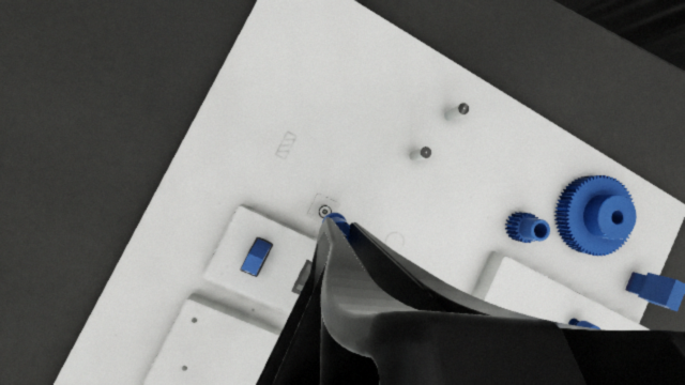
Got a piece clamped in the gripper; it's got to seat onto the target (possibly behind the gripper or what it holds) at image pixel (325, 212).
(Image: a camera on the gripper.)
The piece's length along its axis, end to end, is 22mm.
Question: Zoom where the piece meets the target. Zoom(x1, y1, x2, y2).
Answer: zoom(270, 180, 380, 290)
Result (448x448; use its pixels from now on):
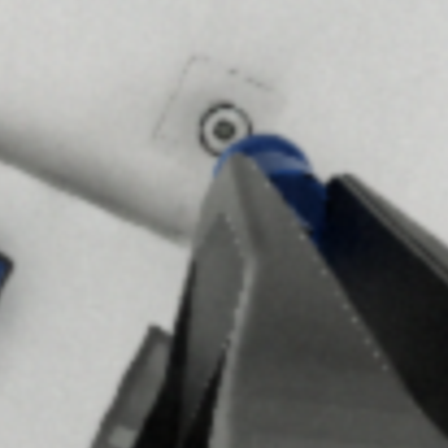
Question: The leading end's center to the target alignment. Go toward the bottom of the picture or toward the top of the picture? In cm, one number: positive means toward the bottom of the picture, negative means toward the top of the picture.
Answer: -0.54
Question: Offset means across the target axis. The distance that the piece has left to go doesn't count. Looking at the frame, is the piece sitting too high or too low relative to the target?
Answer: Too low
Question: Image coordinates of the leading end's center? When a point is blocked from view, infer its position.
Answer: [260, 180]
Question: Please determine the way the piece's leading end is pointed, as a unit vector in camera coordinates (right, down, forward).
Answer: [-0.25, -0.22, 0.94]
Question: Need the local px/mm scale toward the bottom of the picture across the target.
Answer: 6.5
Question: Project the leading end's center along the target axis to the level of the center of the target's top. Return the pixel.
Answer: [249, 166]
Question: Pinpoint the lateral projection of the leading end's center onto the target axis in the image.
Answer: [234, 142]
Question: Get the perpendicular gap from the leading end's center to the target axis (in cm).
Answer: 0.66
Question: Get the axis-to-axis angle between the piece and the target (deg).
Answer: 13.4
